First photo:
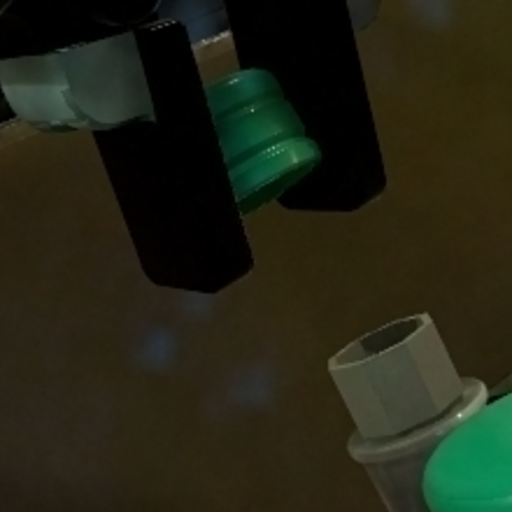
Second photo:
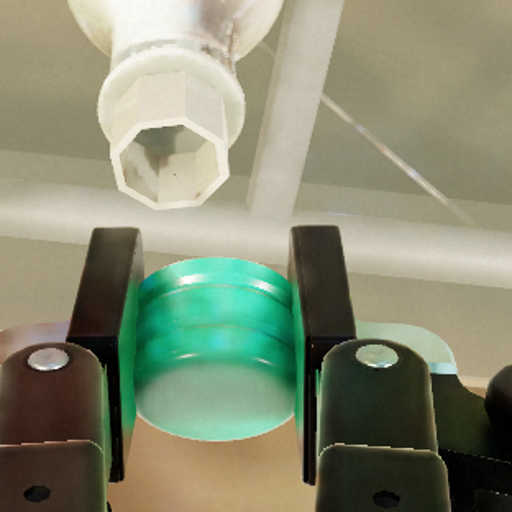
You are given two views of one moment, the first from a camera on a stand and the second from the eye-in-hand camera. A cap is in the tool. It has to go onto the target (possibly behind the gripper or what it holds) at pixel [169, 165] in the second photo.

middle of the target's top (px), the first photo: (379, 340)
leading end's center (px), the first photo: (256, 199)
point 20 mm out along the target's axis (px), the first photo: (327, 234)
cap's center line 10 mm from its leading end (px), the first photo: (223, 145)
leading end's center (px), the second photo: (215, 306)
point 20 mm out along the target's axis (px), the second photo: (167, 246)
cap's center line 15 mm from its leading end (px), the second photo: (215, 393)
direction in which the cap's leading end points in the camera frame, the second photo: [0.03, -0.80, 0.60]
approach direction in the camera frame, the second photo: [0.02, -0.69, 0.72]
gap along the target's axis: 30 mm
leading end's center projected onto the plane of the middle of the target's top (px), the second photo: (213, 179)
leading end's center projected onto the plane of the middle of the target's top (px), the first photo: (338, 363)

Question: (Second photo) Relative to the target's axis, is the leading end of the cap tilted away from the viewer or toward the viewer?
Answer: toward

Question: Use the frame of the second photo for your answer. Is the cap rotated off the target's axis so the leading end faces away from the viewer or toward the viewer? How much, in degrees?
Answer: toward, 10°

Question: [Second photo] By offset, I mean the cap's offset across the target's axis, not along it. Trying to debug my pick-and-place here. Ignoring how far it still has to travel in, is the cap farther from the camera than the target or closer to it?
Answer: Farther

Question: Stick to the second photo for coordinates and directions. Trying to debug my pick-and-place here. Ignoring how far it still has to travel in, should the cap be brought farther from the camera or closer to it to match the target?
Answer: Closer
